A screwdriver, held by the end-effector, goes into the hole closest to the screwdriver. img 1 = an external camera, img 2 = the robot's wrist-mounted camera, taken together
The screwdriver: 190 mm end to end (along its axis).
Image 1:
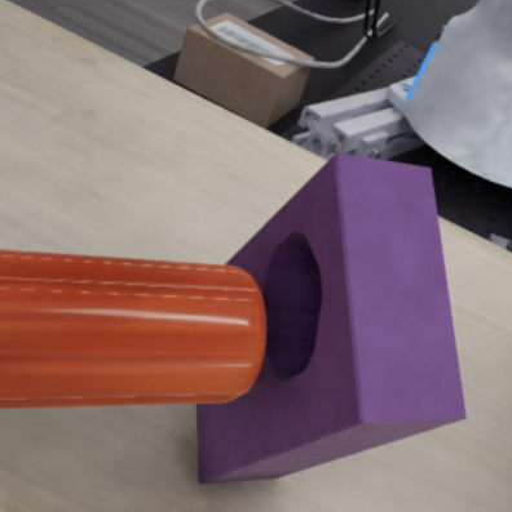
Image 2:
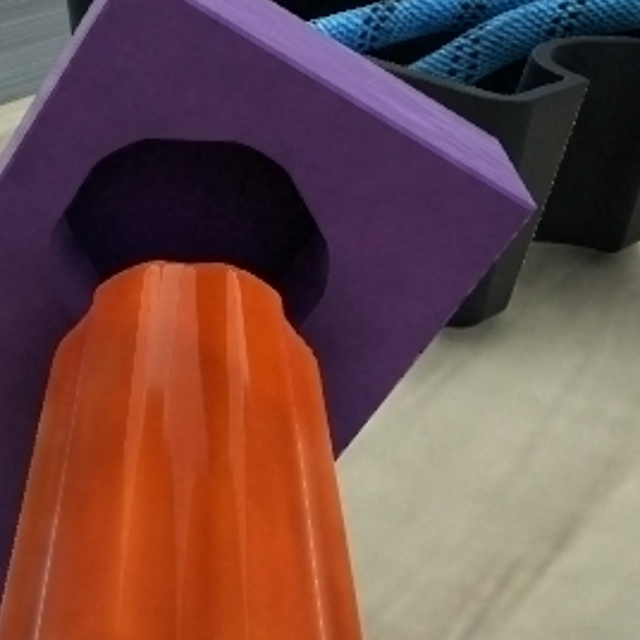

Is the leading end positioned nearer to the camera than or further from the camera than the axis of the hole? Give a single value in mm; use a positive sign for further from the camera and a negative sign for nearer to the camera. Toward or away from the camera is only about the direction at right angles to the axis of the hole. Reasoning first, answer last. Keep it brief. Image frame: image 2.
Image 2: leading end at (185, 357), hole at (187, 264)
Image 1: leading end at (248, 334), hole at (289, 306)
Let g be the gap along the axis, d the offset away from image 2's camera, and s the offset to the right in image 2
s ≈ 0.2 mm
In image 2 it looks 10.7 mm out along the axis: 0.44 g + 0.9 d = 10.7
In image 1 it looks 8.4 mm out along the axis: 0.92 g + 0.27 d - 0.29 s = 8.4
Solving: g = 6.7 mm, d = 8.6 mm
=> 8.6
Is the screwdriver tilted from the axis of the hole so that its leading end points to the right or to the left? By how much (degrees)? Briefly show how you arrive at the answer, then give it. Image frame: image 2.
Leading end at (185, 357)
30 mm back along its center line: (181, 519)
If it were straight, that would be at (178, 520)
The difference has a component of 3.1 px to the right
At about 10.79 px/mm, that's 3.1 / 10.79 = 0.3 mm
Its back end leans asin(0.3 / 30) = 1° that way, so its leading end points to the left
=> 1° left
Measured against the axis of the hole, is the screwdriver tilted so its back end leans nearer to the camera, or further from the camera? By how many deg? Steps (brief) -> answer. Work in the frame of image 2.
If it were straight, the screwdriver would be seen about 30° from end-on
It's seen about 30° from end-on
Its back end leans 30 - 30 = 0°
=> 0°
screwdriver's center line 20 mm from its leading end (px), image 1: (155, 332)
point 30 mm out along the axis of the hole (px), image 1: (147, 299)
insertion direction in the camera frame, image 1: [0.84, 0.08, 0.53]
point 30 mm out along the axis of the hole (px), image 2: (181, 401)
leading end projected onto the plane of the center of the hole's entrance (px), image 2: (186, 329)
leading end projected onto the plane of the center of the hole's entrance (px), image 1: (277, 334)
